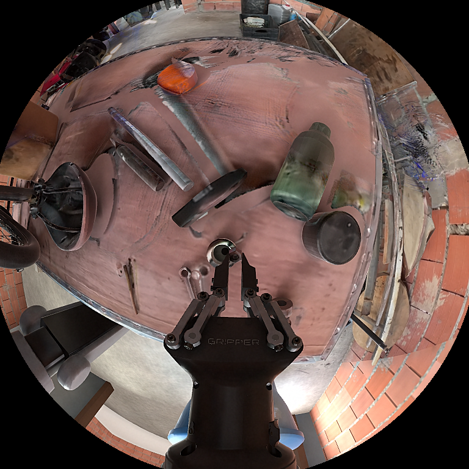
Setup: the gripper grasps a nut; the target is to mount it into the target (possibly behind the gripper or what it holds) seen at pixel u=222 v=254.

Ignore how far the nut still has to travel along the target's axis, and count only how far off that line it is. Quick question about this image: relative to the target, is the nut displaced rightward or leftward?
It's displaced rightward.

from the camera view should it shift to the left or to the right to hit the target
to the left

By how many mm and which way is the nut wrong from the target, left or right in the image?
16.0 mm right

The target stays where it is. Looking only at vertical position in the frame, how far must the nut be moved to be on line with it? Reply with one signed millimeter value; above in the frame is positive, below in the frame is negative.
-2.5 mm
